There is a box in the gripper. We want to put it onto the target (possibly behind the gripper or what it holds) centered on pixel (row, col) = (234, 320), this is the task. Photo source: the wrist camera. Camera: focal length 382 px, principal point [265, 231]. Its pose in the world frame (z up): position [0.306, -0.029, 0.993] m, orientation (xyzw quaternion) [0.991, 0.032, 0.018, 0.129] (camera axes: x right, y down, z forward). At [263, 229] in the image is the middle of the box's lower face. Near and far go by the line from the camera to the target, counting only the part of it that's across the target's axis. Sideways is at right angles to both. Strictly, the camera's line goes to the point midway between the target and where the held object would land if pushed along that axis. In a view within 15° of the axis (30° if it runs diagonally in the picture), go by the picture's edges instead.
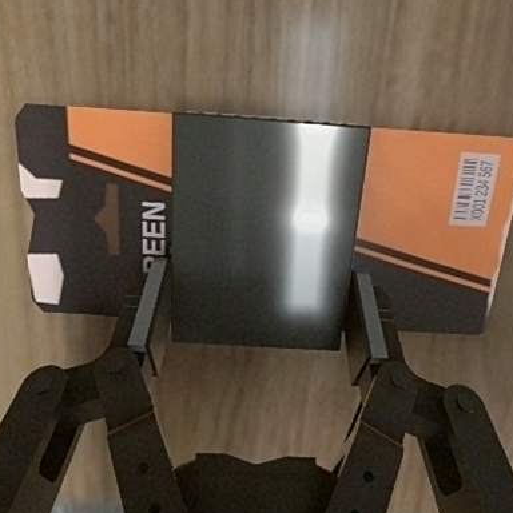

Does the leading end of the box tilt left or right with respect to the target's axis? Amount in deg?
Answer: right, 1 degree

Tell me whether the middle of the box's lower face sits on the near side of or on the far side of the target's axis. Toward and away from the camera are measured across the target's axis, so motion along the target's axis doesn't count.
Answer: near side

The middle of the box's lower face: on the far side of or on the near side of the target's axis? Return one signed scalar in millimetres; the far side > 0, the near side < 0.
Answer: -13

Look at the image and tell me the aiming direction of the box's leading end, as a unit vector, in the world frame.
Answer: [0.01, 0.02, -1.00]

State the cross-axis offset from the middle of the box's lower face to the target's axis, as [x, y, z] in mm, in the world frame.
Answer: [25.3, -2.5, 0.0]

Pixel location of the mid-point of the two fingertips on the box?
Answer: [260, 278]

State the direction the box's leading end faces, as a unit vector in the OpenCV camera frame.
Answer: [-0.02, -0.28, 0.96]

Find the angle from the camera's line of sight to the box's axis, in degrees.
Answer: 16 degrees

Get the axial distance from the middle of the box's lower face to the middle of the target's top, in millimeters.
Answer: 7 mm

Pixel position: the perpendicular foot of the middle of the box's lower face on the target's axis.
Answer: [323, 238]

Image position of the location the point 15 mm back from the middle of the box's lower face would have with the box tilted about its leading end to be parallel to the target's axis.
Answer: [264, 239]

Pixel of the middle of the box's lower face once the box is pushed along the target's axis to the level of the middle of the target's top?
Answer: [262, 225]
